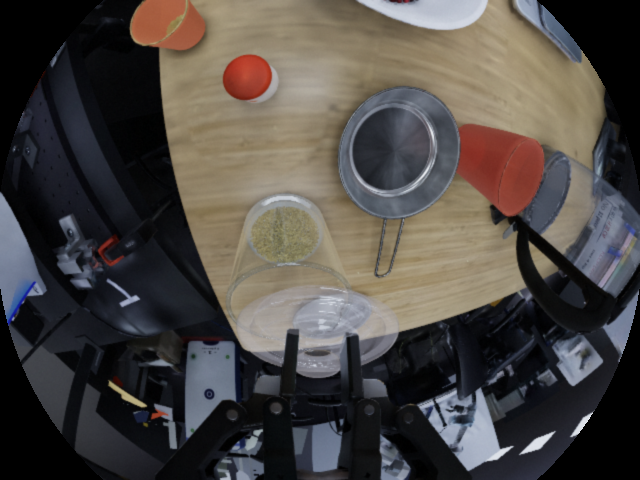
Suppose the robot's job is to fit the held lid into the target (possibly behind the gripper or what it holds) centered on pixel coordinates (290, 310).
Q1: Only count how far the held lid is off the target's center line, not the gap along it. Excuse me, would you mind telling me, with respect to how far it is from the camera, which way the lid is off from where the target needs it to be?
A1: Too near the camera

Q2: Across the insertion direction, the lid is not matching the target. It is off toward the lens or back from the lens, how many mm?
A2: Toward the lens, 6.0 mm.

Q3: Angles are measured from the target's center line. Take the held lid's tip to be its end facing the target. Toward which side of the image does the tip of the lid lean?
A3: Right

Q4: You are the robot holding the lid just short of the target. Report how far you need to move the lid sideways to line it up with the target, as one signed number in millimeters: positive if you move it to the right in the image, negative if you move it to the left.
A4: -15.9 mm
